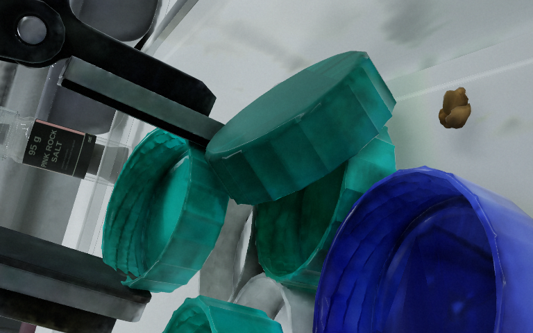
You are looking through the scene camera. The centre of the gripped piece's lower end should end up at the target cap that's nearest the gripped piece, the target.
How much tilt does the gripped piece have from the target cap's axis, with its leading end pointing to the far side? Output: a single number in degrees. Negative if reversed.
16
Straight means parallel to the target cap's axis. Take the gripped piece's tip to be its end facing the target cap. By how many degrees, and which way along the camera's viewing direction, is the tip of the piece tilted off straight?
16° away from the camera
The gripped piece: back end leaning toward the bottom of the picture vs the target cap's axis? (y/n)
No
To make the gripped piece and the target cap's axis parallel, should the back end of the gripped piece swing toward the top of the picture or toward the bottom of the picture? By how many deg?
Down, 3°
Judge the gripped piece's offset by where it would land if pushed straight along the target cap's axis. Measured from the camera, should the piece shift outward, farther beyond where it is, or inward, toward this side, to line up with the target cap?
Outward
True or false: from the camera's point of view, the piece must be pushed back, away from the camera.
True
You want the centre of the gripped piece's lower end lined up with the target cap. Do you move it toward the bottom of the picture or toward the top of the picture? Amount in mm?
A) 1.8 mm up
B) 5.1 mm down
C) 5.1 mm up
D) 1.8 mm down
B
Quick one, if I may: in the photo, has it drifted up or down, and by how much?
Up, 5.1 mm
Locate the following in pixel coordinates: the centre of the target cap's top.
(223, 244)
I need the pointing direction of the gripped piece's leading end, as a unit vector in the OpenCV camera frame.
[0.74, 0.33, 0.58]
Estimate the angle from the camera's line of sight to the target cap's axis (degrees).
72°
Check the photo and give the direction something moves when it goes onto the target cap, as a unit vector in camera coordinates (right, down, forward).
[0.90, 0.27, 0.35]
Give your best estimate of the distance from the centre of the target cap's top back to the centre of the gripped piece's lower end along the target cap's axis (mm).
14.9 mm
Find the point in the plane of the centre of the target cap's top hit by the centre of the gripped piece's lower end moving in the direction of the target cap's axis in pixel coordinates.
(237, 228)
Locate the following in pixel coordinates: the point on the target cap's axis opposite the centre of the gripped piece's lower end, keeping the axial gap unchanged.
(171, 232)
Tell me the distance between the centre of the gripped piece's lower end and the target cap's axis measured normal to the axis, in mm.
9.8 mm
